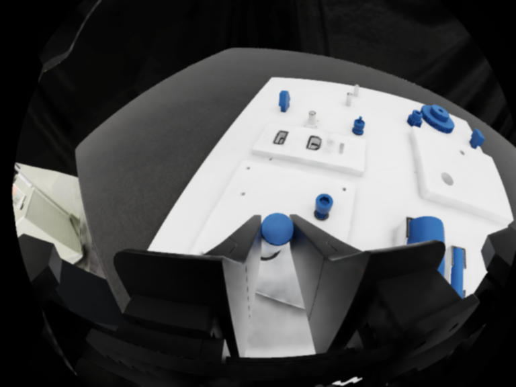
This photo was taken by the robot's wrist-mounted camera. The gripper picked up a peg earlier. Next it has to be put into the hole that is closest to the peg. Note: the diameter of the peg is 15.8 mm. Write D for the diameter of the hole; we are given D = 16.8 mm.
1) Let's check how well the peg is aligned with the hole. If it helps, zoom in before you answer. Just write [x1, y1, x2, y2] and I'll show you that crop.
[220, 170, 340, 290]
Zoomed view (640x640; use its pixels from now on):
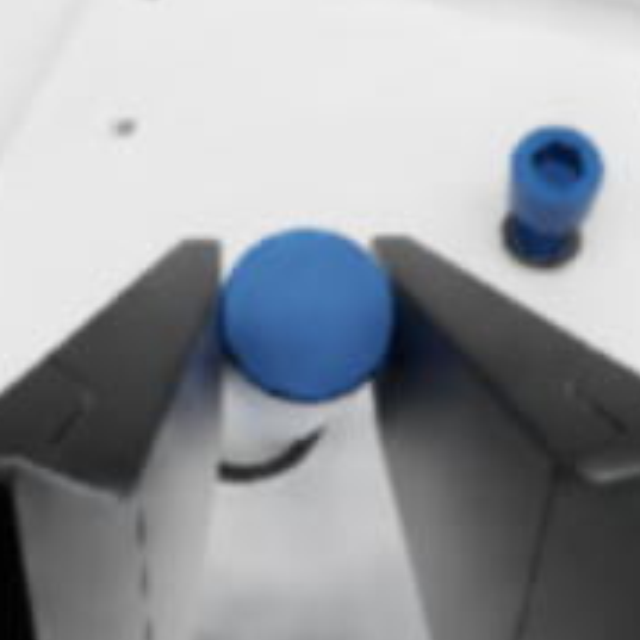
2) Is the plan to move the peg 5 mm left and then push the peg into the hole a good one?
Not yet. Swing the peg's upper end 4° left and 16° away from the camera, pivoting on its lower end. Then make that move, and slide it straight in.
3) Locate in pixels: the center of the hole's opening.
(246, 407)
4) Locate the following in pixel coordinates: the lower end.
(280, 383)
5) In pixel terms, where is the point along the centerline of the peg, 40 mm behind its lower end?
(301, 331)
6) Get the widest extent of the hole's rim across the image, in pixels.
124 px
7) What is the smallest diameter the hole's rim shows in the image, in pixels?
114 px
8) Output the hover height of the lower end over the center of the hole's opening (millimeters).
5 mm
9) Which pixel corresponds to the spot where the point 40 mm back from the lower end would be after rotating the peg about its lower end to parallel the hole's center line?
(244, 236)
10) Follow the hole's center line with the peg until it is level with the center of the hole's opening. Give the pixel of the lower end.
(283, 396)
